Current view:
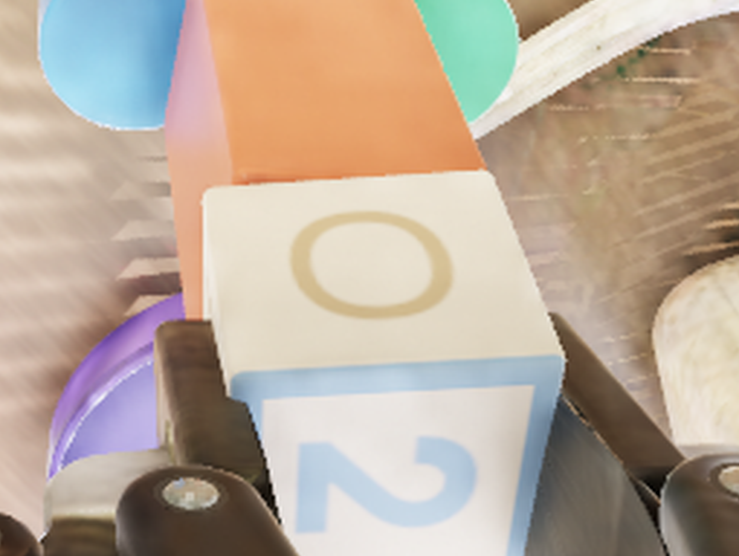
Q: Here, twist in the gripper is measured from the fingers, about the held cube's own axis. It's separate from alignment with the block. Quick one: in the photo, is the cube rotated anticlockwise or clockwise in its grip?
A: It's rotated anticlockwise in its grip.

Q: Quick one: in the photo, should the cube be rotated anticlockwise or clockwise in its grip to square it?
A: It should be rotated clockwise in its grip.

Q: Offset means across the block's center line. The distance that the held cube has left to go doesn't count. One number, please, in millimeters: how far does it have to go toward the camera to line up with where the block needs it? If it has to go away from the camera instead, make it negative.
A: -2.9 mm

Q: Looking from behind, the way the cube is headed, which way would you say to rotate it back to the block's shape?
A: Clockwise.

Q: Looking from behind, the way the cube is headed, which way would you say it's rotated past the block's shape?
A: Counterclockwise.

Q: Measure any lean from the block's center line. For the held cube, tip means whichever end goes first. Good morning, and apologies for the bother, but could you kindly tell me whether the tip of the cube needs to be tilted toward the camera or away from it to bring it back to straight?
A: Away
